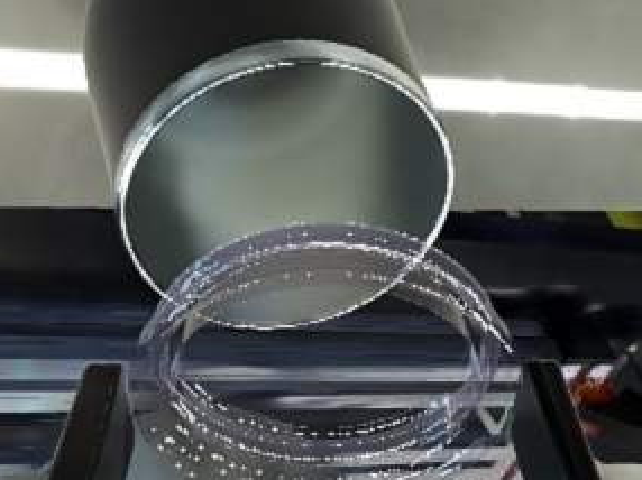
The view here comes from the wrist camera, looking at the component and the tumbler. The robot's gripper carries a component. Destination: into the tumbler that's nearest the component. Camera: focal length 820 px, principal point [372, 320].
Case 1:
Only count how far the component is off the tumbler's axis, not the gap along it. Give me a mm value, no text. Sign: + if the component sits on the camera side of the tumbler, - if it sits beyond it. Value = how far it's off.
-8.8

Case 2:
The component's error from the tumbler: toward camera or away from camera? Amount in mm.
Away from camera, 8.8 mm.

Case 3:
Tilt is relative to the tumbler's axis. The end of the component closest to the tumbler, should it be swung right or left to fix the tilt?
It should be swung left.
